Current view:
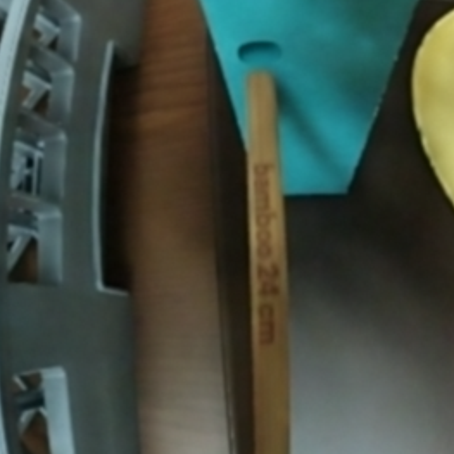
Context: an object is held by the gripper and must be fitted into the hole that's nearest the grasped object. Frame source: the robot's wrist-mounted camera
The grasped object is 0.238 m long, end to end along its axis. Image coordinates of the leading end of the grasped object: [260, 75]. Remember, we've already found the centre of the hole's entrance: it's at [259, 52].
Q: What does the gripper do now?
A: Tilt the object's tail end 3.2° further from the camera, pivoting on its leading end. Move the object 9 mm nearer to the camera. Then push it straight in.

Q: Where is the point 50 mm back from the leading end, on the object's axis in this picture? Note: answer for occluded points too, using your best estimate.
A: [268, 253]

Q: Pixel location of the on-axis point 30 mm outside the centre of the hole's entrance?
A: [267, 155]

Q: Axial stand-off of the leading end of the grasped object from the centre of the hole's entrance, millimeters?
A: 1 mm

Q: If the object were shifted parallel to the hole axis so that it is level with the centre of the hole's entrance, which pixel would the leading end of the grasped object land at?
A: [259, 71]

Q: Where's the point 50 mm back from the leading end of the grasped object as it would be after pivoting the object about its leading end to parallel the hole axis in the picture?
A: [271, 255]
